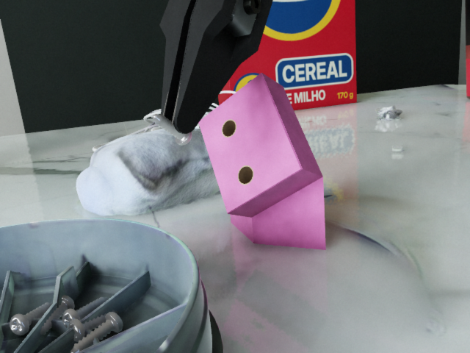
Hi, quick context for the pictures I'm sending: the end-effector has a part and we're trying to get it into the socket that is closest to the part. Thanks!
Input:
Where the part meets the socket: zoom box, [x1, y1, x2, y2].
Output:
[100, 60, 290, 250]
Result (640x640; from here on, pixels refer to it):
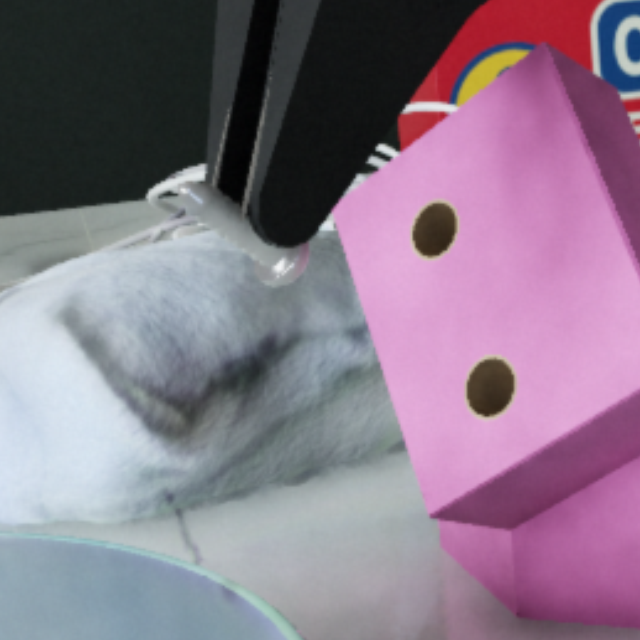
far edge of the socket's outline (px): (467, 379)
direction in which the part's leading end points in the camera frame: [0.55, 0.37, 0.75]
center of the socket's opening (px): (490, 387)
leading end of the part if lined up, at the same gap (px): (278, 326)
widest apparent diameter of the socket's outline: 60 px
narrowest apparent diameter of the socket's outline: 47 px

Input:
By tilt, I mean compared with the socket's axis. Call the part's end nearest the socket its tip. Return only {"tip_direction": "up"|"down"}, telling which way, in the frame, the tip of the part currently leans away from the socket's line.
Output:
{"tip_direction": "down"}

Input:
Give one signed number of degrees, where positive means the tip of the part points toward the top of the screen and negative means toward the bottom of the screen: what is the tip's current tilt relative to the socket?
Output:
-12
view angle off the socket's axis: 38 deg
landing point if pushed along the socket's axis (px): (500, 334)
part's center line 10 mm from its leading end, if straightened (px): (214, 237)
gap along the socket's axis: 34.5 mm
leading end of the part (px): (291, 263)
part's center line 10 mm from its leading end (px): (220, 214)
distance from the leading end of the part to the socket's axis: 6.2 mm
